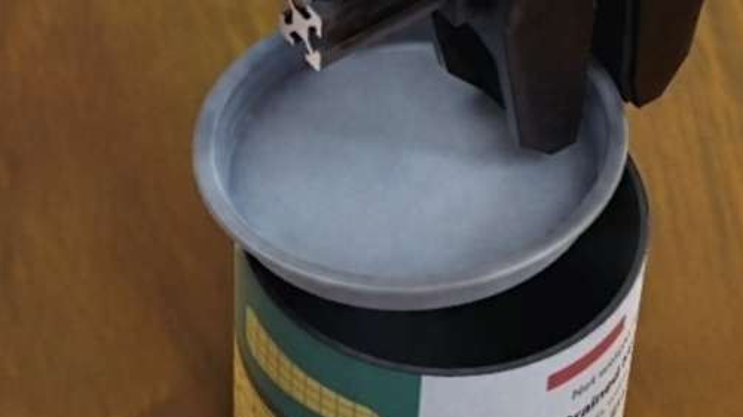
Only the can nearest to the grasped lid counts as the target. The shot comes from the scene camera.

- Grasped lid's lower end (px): (411, 174)
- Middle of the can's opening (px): (442, 210)
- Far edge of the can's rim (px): (452, 63)
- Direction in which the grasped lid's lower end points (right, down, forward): [0.07, 0.71, 0.70]
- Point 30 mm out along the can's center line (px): (452, 83)
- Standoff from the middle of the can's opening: 6.5 mm
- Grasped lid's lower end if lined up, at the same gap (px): (444, 184)
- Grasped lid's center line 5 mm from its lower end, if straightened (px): (413, 153)
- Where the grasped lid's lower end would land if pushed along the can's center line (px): (410, 200)

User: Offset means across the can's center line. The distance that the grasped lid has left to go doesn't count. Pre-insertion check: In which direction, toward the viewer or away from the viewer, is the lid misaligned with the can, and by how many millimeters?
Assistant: Away from the viewer, 1.6 mm

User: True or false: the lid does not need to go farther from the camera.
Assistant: True

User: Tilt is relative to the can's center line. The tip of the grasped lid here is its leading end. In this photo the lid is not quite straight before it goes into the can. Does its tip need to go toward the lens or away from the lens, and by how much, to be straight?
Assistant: Away from the lens, 5°
